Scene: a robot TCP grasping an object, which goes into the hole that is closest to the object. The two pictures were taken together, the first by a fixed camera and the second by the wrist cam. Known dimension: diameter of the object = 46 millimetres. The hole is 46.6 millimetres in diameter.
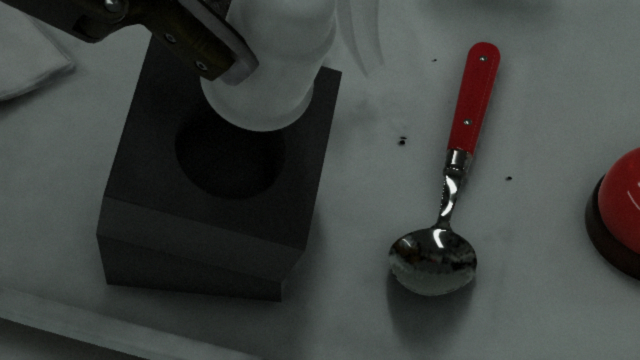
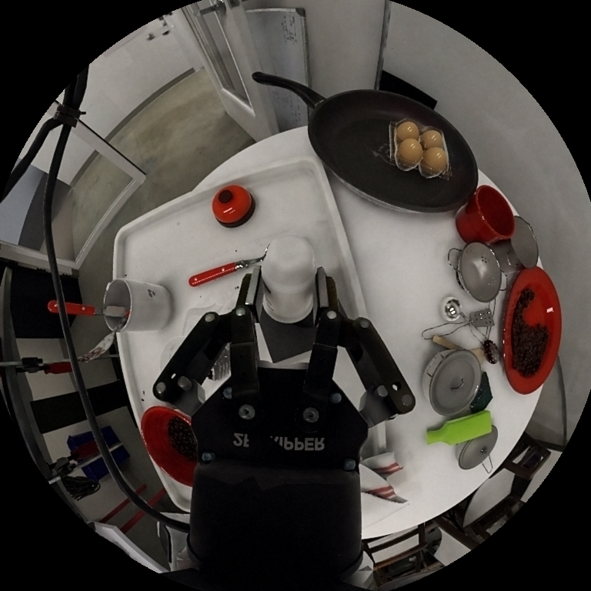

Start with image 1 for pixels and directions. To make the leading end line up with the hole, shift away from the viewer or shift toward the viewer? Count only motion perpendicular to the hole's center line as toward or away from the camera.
toward
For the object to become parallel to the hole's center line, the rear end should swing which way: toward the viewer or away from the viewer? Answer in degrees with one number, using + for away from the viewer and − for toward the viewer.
1
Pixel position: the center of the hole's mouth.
(230, 146)
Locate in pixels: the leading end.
(257, 78)
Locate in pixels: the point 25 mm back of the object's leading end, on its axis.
(270, 49)
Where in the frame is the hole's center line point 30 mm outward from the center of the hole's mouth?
(244, 115)
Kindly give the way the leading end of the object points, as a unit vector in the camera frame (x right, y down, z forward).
[-0.25, 0.37, 0.90]
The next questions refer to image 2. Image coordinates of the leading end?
(288, 298)
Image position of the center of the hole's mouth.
(306, 306)
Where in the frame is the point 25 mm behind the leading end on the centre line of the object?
(288, 284)
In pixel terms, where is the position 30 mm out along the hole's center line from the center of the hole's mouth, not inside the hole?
(308, 292)
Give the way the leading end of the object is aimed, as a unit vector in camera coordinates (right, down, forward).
[-0.05, 0.45, 0.89]
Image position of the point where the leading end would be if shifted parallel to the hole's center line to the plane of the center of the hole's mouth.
(287, 310)
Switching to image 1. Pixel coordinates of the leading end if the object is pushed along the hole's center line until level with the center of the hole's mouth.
(244, 108)
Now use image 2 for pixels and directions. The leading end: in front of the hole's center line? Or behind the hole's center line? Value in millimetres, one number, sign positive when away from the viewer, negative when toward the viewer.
-7
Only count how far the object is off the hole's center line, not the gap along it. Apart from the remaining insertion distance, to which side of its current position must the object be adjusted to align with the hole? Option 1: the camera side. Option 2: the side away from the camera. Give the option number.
2
